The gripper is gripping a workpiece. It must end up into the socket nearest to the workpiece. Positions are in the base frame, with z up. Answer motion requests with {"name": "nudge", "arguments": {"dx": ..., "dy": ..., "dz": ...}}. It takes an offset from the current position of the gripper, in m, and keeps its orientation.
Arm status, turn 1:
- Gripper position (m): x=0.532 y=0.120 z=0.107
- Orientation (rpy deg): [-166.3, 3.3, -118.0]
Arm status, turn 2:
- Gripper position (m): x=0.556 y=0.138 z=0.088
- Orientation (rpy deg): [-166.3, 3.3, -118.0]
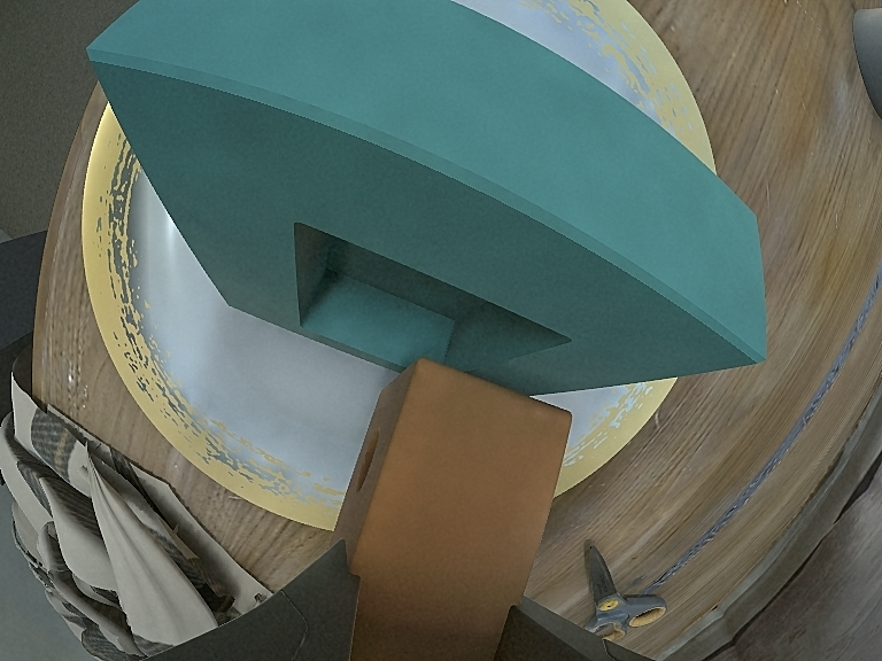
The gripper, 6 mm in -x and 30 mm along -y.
{"name": "nudge", "arguments": {"dx": -0.006, "dy": -0.030, "dz": 0.000}}

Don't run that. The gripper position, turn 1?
x=0.532 y=0.120 z=0.107

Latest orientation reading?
[-166.3, 3.3, -118.0]

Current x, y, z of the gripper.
x=0.556 y=0.138 z=0.088
